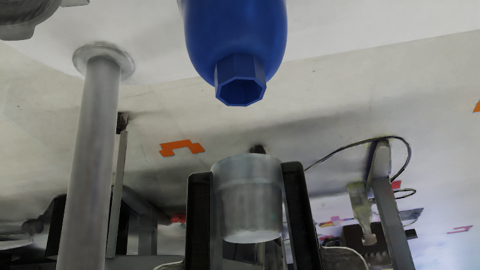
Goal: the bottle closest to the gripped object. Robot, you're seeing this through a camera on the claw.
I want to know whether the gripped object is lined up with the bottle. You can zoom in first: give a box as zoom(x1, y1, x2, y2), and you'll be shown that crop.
zoom(130, 10, 390, 270)
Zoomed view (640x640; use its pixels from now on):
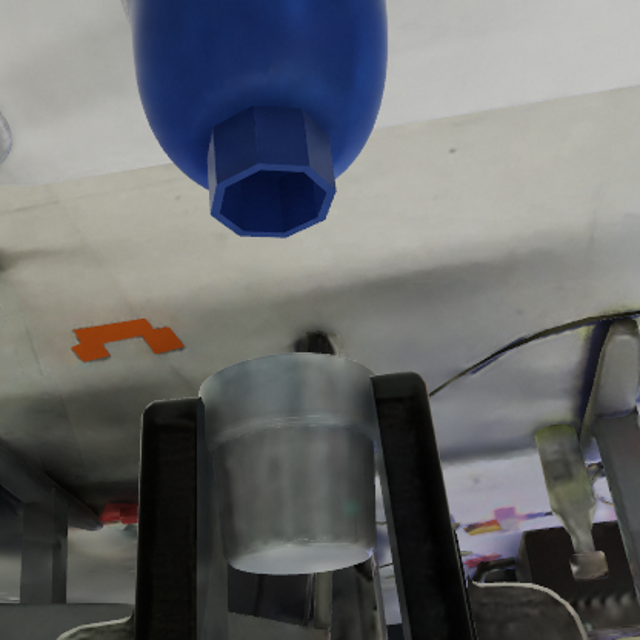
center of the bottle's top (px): (272, 203)
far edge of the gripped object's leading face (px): (291, 418)
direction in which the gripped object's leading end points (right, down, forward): [-0.07, -0.89, 0.45]
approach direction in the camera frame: [-0.07, -0.86, 0.51]
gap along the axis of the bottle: 3.0 cm
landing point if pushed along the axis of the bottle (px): (272, 209)
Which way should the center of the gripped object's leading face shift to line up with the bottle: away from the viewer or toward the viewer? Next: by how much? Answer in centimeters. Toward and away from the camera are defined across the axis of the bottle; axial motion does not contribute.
toward, 0.2 cm
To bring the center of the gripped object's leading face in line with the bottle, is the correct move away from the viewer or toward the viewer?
toward
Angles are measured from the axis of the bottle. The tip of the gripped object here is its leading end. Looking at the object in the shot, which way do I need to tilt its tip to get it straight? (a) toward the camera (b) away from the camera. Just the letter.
b
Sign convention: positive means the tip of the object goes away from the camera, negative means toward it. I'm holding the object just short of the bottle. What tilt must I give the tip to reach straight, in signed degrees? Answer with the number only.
3
